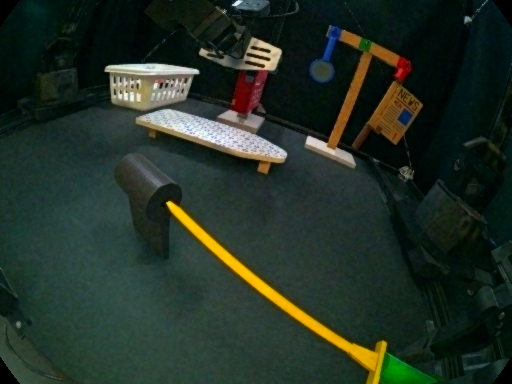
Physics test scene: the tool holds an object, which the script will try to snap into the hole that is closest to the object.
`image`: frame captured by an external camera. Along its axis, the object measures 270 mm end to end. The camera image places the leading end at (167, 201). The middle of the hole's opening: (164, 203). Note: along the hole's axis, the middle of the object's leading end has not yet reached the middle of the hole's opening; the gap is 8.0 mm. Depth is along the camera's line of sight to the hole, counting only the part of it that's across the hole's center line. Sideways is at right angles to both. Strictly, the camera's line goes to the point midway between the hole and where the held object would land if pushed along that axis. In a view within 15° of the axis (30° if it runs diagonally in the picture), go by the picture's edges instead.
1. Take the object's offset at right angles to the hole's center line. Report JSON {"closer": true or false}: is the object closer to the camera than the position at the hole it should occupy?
{"closer": true}

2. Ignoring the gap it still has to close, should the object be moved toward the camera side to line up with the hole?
No

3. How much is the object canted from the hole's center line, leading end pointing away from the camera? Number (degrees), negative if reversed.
-8

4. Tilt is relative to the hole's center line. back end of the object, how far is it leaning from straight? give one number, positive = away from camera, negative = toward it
+8°

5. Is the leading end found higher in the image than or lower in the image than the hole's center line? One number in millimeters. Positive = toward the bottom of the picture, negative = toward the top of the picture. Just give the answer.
-2.1

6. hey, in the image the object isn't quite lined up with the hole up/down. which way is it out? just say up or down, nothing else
up

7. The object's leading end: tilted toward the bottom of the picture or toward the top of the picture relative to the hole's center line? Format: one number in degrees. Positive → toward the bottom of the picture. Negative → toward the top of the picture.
-3

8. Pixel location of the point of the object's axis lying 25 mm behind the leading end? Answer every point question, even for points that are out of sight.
(194, 228)

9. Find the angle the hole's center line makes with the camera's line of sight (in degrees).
51

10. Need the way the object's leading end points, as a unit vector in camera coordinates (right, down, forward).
[-0.77, -0.59, 0.24]

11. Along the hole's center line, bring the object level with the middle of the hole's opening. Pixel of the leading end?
(160, 195)
